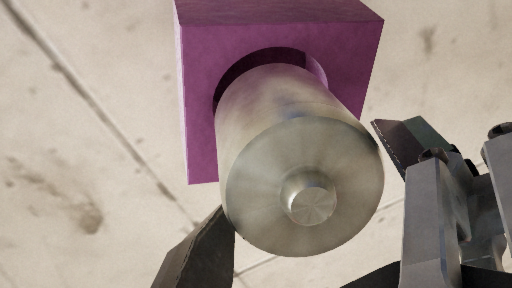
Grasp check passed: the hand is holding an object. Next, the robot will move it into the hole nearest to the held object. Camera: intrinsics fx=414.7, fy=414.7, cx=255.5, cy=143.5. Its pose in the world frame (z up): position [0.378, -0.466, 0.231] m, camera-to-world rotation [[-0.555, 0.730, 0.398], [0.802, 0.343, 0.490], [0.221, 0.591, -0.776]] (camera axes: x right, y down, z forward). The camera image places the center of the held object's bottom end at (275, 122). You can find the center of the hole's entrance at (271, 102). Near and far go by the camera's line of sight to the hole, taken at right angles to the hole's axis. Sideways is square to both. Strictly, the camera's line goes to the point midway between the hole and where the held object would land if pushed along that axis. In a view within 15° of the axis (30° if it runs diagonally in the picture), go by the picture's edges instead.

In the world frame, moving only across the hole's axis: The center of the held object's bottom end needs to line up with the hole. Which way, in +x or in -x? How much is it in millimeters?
2.0 mm -x

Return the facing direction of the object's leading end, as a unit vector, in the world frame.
[0.14, 0.22, -0.97]

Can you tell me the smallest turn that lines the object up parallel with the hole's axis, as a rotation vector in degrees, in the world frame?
[-13, 8, 0]

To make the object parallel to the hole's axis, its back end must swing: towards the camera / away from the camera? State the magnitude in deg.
15° away

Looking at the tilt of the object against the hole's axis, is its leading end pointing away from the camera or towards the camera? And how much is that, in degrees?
15° away
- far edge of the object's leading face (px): (298, 170)
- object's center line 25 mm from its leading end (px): (284, 143)
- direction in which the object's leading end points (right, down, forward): [-0.11, -0.40, 0.91]

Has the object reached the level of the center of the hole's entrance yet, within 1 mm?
no
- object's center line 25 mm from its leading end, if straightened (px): (289, 154)
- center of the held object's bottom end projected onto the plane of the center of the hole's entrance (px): (266, 104)
